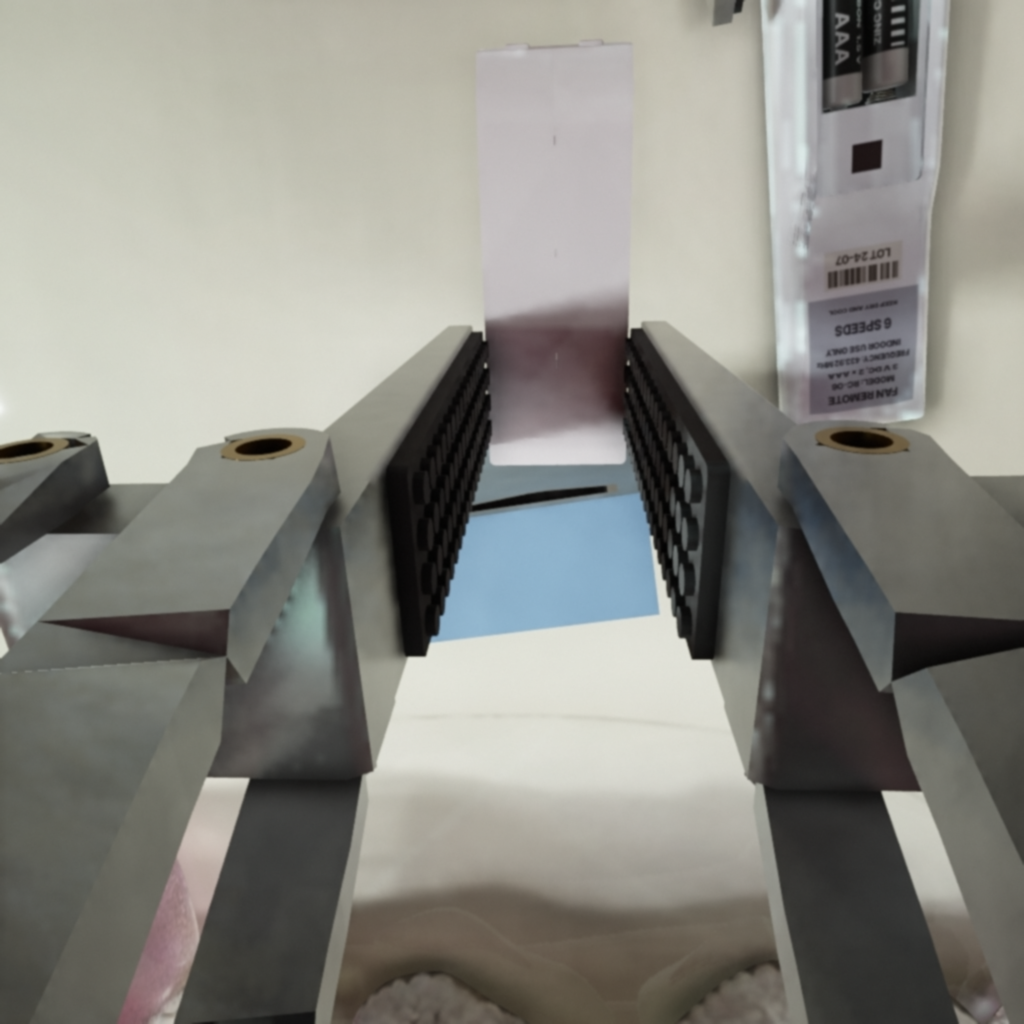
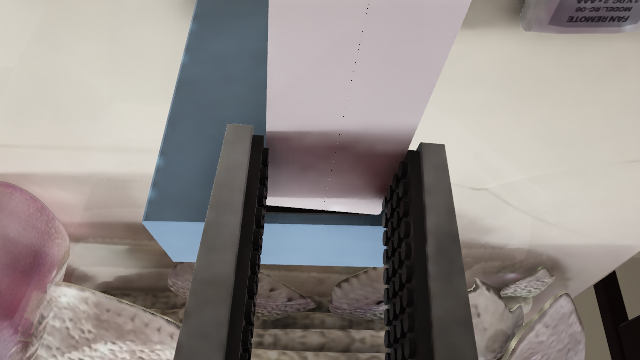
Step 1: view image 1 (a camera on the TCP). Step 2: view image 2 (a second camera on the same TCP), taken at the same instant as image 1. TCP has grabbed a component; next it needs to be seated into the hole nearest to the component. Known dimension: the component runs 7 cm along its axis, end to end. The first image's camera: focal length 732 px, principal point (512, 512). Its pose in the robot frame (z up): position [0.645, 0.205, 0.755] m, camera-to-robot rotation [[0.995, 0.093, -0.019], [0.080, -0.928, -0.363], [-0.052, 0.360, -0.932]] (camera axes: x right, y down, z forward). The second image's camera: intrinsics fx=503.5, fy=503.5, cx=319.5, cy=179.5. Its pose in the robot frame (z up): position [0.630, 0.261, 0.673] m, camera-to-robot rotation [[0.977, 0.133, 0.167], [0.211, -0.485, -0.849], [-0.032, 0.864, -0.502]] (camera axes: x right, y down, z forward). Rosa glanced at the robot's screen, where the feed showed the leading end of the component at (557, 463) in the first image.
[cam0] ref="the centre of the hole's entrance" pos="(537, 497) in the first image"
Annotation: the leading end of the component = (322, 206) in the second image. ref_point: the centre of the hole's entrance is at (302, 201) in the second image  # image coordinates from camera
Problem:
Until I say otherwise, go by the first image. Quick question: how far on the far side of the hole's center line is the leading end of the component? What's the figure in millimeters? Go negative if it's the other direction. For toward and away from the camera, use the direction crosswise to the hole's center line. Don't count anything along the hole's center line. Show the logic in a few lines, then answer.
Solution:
The first image: leading end at (557, 463), hole at (537, 497)
The second image: leading end at (322, 206), hole at (302, 201)
Let g be the gap along the axis, d the offset away from the first image's camera, and s the offset to the right in the first image
s ≈ 5.0 mm
In the first image it looks 5.6 mm out along the axis: 0.94 g + 0.33 d - 0.01 s = 5.6
In the second image it looks -1.7 mm out along the axis: 0.47 g + 0.87 d - 0.12 s = -1.7
Solving: g = 8.0 mm, d = -5.6 mm
Answer: -5.6
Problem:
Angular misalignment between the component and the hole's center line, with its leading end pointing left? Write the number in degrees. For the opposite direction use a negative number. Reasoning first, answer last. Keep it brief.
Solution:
Leading end at (557, 463)
50 mm back along its center line: (555, 175)
If it were straight, that would be at (510, 177)
The difference has a component of 45.5 px right
At about 6.01 px/mm, that's 45.5 / 6.01 = 7.6 mm
Its back end leans asin(7.6 / 50) = 9° that way, so its leading end points left
Answer: 9
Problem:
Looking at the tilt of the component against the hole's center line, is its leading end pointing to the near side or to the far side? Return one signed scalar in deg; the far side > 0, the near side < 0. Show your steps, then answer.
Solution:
If it were straight, the component would be seen about 73° from end-on
It's seen about 77° from end-on
Its back end leans 77 - 73 = 4° to the far side, so its leading end points to the near side
Answer: -4
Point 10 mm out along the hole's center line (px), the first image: (528, 449)
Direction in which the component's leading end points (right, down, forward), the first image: [0.03, 0.96, 0.29]
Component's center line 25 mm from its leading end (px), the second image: (337, 134)
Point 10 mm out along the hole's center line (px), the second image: (298, 180)
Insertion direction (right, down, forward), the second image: [0.05, 0.50, 0.86]
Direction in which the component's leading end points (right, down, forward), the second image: [-0.10, 0.56, 0.82]
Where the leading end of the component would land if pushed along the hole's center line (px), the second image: (323, 221)
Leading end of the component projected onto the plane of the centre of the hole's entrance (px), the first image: (563, 502)
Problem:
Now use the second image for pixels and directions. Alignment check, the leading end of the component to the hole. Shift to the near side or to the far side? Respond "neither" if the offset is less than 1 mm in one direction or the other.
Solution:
Far side
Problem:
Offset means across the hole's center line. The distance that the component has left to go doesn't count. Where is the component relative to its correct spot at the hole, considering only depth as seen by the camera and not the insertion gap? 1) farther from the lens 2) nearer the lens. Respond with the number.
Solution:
2
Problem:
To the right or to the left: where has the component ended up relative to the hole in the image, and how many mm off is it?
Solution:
To the right, 4.5 mm
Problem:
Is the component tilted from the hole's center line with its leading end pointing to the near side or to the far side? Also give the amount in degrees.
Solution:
3 deg to the near side
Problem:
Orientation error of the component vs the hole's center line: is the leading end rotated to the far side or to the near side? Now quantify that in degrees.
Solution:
3 deg to the near side
